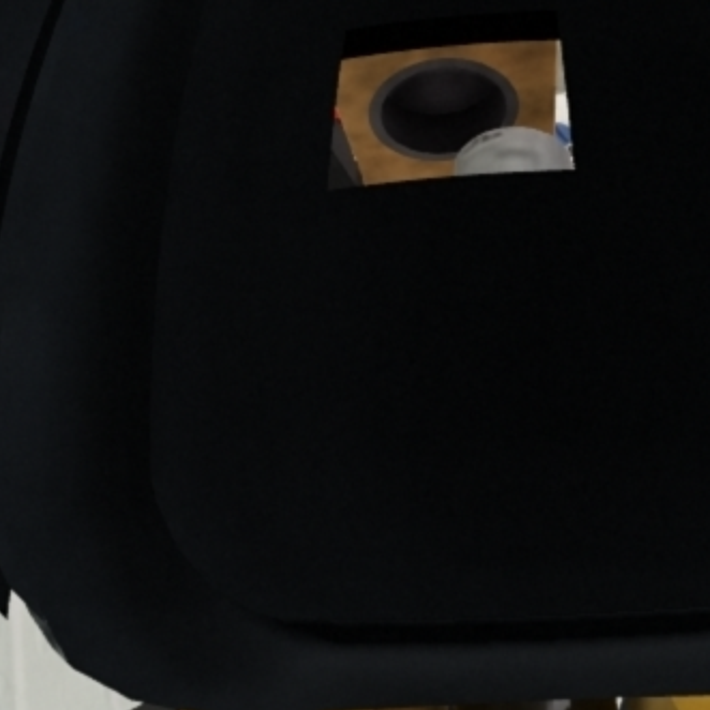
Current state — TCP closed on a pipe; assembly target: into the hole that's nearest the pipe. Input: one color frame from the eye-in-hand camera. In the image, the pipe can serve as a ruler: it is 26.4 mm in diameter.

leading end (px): (513, 168)

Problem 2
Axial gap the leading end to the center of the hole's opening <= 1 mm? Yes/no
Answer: no

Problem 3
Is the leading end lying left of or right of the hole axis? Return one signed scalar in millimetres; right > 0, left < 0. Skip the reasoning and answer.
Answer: +14.4

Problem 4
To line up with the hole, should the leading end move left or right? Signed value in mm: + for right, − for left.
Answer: -14.4
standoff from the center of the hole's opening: 21.8 mm
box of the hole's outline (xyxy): [381, 67, 507, 153]
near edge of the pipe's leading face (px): (511, 125)

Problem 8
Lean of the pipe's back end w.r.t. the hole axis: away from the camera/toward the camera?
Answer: toward

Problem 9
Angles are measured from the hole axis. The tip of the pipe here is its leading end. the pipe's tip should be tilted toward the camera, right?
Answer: yes
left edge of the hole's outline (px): (381, 123)
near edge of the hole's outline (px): (435, 68)

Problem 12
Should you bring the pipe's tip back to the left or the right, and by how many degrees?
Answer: The left, 5°

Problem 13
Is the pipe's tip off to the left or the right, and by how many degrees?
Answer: The right, 5°
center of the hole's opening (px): (444, 113)
